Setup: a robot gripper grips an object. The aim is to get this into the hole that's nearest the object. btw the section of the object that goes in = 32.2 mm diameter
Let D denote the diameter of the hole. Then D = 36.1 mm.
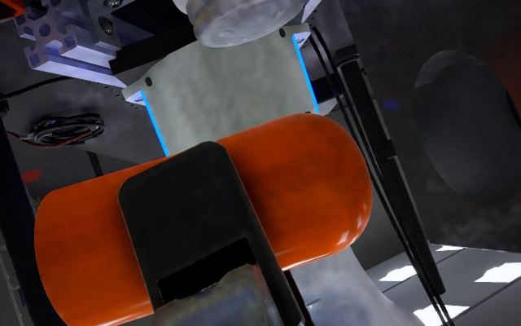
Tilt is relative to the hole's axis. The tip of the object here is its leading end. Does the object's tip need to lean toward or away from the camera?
It needs to lean away from the camera.
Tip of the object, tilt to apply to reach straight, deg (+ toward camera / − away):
-15.5°
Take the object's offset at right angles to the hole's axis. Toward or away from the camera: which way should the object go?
Toward the camera
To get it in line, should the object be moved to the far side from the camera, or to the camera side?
To the camera side, 3.0 mm.
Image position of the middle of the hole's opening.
[462, 130]
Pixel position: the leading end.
[365, 164]
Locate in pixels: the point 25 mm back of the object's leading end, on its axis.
[256, 202]
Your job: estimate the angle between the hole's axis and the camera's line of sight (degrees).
56.8
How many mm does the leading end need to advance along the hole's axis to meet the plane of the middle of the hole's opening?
22.6 mm
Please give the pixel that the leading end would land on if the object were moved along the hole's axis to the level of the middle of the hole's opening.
[454, 131]
